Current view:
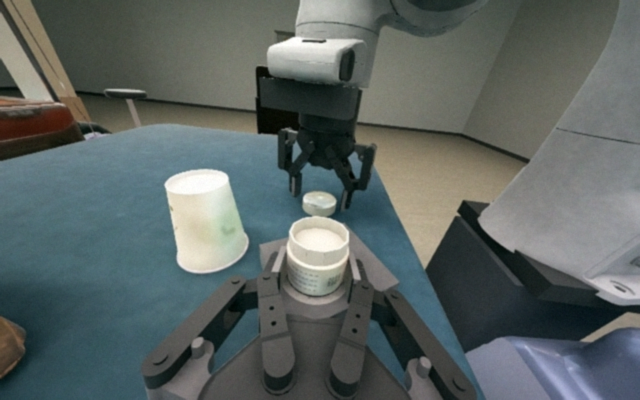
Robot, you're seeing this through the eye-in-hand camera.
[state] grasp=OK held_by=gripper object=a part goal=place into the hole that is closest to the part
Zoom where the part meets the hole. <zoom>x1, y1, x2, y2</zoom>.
<zoom>240, 200, 360, 320</zoom>
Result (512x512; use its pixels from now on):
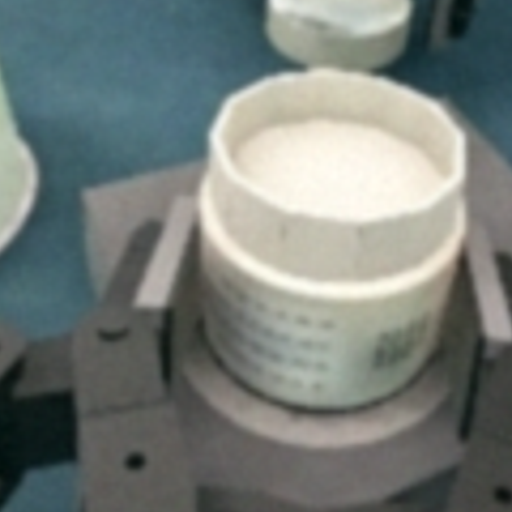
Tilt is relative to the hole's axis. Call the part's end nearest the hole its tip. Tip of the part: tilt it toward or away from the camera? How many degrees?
Away, 6°
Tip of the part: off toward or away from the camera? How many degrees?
Toward, 6°
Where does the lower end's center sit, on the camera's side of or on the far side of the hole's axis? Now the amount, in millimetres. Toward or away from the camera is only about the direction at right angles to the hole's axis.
6 mm to the camera's side
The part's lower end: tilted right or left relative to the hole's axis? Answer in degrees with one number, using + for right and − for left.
1
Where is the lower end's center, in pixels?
(321, 310)
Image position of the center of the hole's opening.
(321, 297)
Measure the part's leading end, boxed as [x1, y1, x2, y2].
[203, 230, 436, 412]
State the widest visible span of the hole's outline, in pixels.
249
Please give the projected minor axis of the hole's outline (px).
206
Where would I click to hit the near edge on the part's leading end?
(308, 411)
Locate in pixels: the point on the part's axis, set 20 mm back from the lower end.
(329, 236)
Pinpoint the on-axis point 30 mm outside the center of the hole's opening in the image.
(334, 196)
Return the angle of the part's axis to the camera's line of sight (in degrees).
44
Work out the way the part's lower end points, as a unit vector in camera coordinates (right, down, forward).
[-0.09, 0.90, 0.43]
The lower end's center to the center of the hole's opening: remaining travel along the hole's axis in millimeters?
3 mm
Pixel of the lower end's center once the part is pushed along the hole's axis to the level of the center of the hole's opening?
(319, 319)
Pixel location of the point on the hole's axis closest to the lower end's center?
(322, 288)
